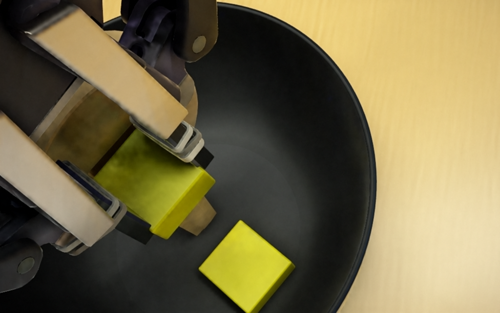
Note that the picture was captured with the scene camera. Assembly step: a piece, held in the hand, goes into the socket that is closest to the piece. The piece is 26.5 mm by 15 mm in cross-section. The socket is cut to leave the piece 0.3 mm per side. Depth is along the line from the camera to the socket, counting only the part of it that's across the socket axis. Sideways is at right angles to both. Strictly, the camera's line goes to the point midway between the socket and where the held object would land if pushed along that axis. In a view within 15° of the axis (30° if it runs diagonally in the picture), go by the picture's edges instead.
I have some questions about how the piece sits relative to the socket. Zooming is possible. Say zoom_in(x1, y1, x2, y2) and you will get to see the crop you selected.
zoom_in(80, 90, 240, 250)
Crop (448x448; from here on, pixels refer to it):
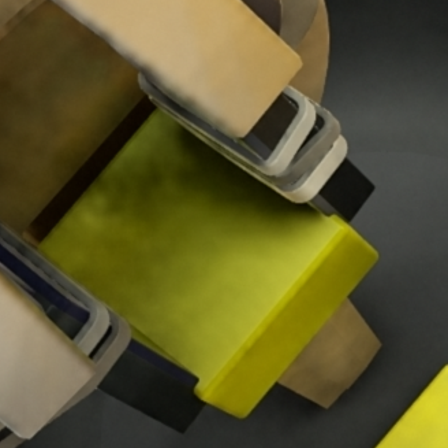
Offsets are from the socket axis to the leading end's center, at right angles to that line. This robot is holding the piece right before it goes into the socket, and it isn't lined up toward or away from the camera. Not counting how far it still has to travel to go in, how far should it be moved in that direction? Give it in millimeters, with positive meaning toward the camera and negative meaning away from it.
-1.5 mm
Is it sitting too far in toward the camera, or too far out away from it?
Too far in toward the camera
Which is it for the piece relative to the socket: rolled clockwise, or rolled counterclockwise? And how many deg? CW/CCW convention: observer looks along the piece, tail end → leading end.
Counterclockwise, 2°
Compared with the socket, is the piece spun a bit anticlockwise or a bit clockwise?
anticlockwise
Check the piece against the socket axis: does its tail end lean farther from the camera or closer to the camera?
Farther
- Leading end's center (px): (127, 181)
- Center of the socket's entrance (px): (122, 175)
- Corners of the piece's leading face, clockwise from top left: (175, 81), (216, 118), (81, 276), (32, 248)
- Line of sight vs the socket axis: 56°
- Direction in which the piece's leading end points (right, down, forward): [-0.74, -0.59, 0.33]
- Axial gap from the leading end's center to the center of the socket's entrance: 2.2 mm
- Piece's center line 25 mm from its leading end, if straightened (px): (260, 296)
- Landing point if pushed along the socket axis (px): (116, 171)
